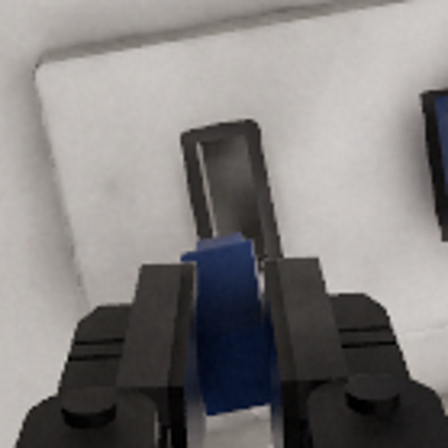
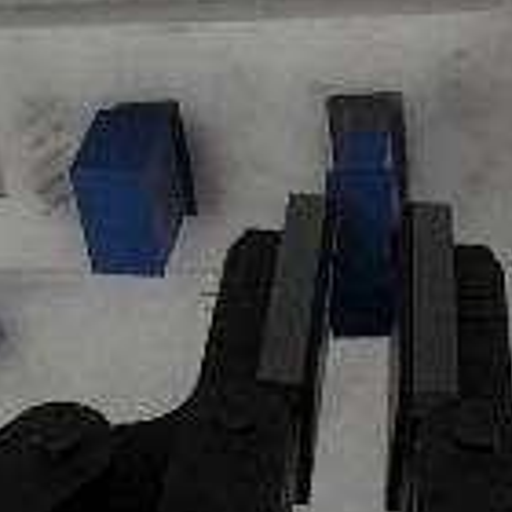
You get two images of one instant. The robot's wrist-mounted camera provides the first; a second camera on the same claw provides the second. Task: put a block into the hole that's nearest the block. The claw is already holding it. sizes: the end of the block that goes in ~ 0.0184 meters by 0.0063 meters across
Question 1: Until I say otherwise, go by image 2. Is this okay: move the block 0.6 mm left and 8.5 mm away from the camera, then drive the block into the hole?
Not yet. Tilt the block's back end 5 degrees towards the camera, pivoting on its leading end. Then make that move, and slide it straight in.
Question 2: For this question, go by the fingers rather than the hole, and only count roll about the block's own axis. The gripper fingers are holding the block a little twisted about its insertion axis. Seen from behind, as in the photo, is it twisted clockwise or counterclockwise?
Counterclockwise
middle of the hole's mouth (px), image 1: (231, 201)
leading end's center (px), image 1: (232, 300)
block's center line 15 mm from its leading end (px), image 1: (233, 337)
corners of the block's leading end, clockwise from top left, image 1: (195, 241), (241, 231), (268, 359), (223, 368)
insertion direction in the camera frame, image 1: [-0.01, -0.26, 0.96]
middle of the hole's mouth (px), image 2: (369, 156)
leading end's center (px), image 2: (371, 178)
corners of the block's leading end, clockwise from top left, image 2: (343, 131), (387, 129), (398, 223), (356, 224)
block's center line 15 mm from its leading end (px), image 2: (366, 251)
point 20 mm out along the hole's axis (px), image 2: (364, 235)
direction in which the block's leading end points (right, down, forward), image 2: [0.07, -0.53, 0.84]
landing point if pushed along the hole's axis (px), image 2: (375, 113)
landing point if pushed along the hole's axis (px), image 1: (231, 256)
